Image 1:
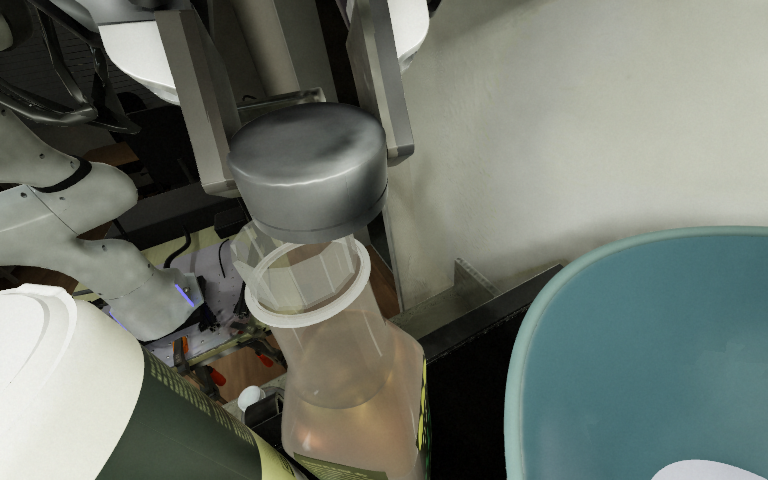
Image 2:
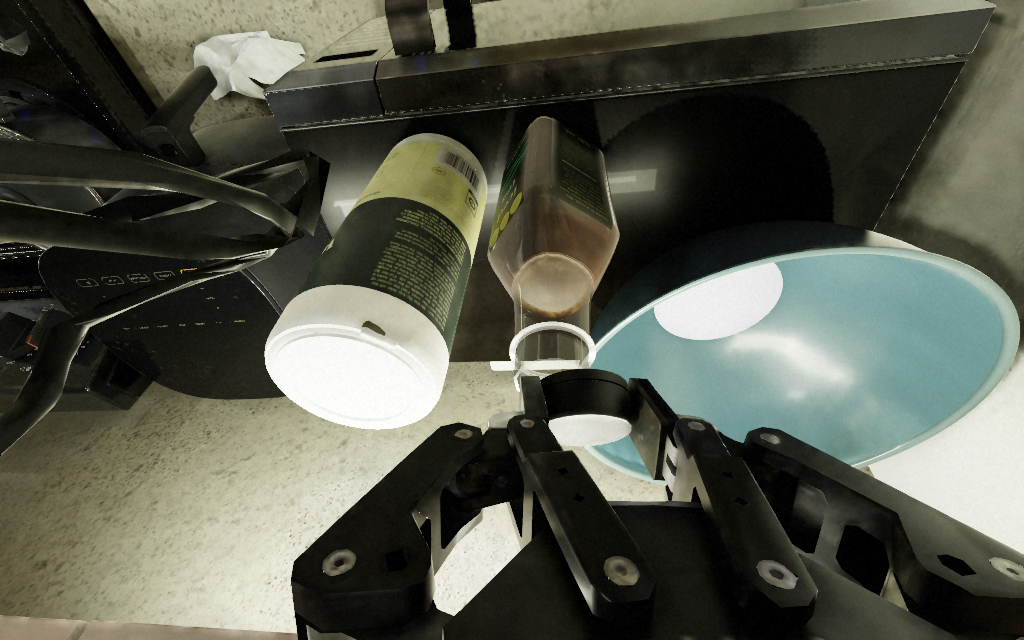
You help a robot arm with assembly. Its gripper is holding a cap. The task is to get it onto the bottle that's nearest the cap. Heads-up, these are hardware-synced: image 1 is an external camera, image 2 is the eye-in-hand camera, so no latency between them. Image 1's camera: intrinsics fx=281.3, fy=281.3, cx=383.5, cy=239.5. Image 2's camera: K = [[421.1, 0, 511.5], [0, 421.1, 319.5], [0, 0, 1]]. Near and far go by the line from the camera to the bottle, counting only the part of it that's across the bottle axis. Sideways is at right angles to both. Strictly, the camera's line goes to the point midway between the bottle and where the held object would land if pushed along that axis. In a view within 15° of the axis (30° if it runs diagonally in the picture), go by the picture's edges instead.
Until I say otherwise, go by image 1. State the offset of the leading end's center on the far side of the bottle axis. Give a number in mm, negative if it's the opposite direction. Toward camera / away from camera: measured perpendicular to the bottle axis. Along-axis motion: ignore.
3
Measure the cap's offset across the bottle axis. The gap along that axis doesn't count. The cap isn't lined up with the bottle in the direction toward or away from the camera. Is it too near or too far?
Too far
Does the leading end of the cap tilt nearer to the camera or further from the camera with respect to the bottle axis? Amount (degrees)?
Further, 11°
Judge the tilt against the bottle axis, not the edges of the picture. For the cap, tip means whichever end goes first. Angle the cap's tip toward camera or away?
toward
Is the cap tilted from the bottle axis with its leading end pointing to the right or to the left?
Left
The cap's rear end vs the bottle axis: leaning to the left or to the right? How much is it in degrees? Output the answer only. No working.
Right, 3°
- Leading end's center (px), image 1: (321, 194)
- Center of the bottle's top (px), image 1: (290, 230)
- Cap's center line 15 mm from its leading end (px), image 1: (310, 145)
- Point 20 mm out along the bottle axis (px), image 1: (260, 162)
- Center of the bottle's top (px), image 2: (551, 382)
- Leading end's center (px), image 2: (579, 389)
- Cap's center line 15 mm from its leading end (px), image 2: (583, 424)
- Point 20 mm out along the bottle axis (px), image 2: (551, 423)
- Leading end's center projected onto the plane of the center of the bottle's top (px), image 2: (579, 377)
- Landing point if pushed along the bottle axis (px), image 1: (326, 211)
